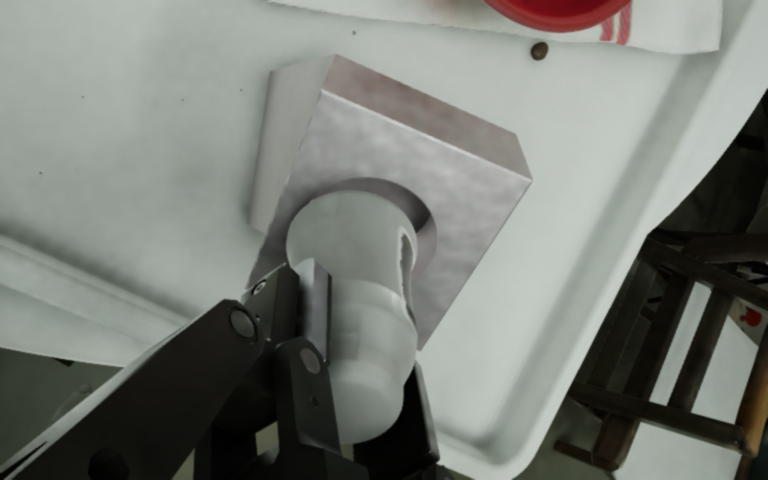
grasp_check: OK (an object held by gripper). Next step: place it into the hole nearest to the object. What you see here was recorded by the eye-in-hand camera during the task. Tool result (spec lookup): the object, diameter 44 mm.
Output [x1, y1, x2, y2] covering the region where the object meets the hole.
[150, 40, 550, 440]
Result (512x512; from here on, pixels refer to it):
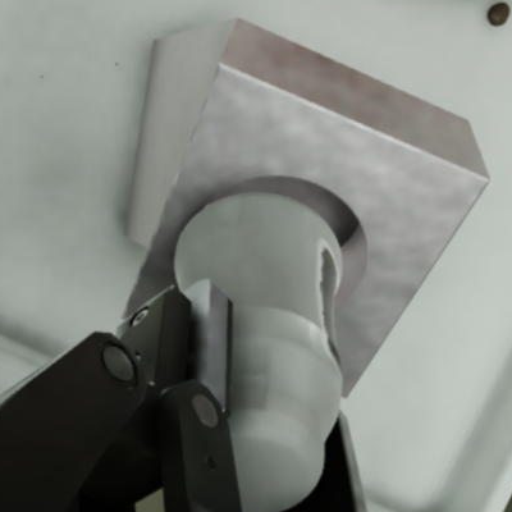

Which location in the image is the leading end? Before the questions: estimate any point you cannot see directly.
(258, 263)

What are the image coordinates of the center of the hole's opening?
(279, 254)

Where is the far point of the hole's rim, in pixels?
(268, 322)

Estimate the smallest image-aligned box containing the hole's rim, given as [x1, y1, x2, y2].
[191, 175, 367, 323]

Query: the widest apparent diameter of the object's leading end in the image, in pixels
166

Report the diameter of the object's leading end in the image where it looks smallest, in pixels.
137

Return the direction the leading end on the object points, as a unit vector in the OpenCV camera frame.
[-0.02, -0.55, 0.83]

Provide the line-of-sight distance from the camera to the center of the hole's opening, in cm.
19.9 cm

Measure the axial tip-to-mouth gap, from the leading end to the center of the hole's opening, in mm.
5.5

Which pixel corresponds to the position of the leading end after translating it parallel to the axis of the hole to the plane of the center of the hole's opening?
(260, 252)

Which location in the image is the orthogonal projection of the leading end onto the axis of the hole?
(277, 266)
